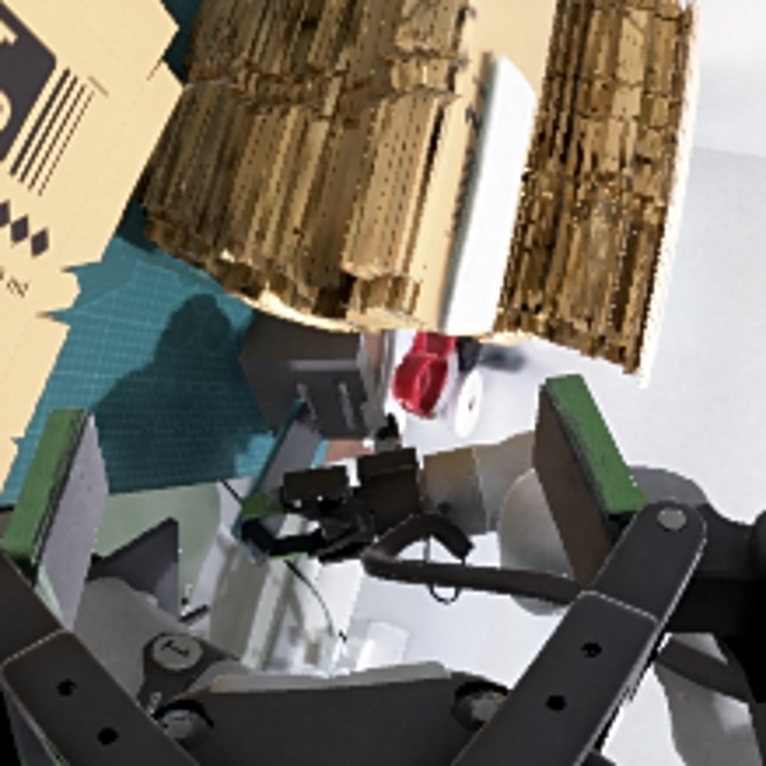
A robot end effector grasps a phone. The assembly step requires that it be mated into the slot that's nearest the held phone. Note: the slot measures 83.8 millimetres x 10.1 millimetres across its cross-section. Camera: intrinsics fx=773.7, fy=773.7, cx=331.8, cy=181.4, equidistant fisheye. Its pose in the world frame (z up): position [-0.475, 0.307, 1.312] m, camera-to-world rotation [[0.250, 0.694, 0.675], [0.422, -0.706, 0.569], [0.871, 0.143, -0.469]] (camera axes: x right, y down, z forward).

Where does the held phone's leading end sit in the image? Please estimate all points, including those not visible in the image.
(310, 416)
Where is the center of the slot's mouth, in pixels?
(309, 407)
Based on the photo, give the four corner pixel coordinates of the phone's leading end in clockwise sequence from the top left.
(298, 396), (306, 398), (322, 435), (314, 433)
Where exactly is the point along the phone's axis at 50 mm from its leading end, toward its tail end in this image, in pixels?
(292, 454)
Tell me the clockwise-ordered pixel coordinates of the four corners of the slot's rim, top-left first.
(296, 383), (305, 383), (321, 428), (313, 428)
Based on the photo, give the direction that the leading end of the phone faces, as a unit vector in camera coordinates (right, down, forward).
[0.36, -0.63, 0.69]
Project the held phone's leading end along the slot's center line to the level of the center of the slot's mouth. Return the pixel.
(312, 408)
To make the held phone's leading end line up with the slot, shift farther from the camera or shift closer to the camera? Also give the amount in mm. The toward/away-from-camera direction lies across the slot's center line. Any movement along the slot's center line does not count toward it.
Can't tell exactly from this view: somewhere between 24.0 mm closer and 4.0 mm farther. A closer look or another angle would help.
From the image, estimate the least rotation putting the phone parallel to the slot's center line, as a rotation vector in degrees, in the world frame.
[-14, 2, -1]
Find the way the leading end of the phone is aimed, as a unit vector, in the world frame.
[0.12, 0.99, -0.10]
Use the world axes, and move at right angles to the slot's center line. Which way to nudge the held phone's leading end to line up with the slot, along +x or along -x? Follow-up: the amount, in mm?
Can't tell exactly from this view: somewhere between 18.0 mm -x and 7.0 mm +x. A closer look or another angle would help.
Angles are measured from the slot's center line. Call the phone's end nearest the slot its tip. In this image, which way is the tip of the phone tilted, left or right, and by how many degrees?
Right, 13 degrees
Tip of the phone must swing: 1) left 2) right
1
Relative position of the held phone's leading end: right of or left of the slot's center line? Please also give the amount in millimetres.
Can't tell exactly from this view: probably between 8.0 mm left and 8.0 mm right. A closer look or another angle would help.
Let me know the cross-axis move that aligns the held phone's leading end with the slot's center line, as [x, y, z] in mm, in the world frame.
[-3.0, -0.4, -2.2]
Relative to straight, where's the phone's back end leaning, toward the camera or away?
It's leaning away from the camera.
